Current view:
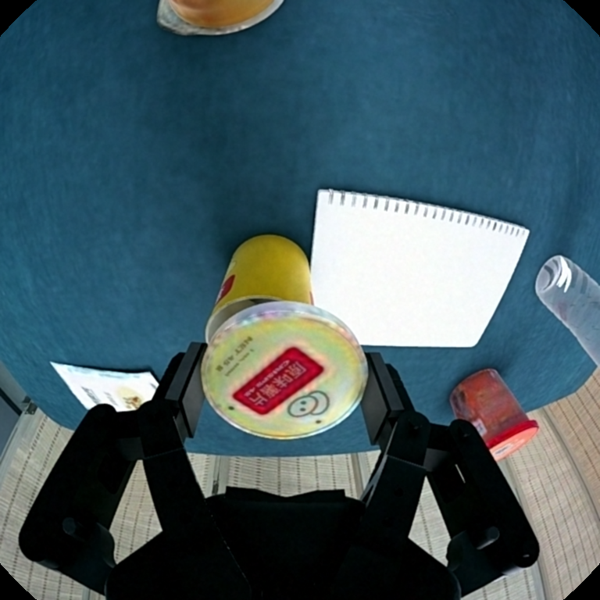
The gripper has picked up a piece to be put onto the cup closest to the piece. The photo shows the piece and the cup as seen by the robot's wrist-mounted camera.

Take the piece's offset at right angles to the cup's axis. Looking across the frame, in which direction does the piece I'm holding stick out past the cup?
To the right.
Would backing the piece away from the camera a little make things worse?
No
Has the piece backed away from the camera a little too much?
No
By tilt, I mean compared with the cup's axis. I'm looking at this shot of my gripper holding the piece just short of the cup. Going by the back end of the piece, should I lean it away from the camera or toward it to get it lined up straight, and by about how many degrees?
Away from the camera, 12°
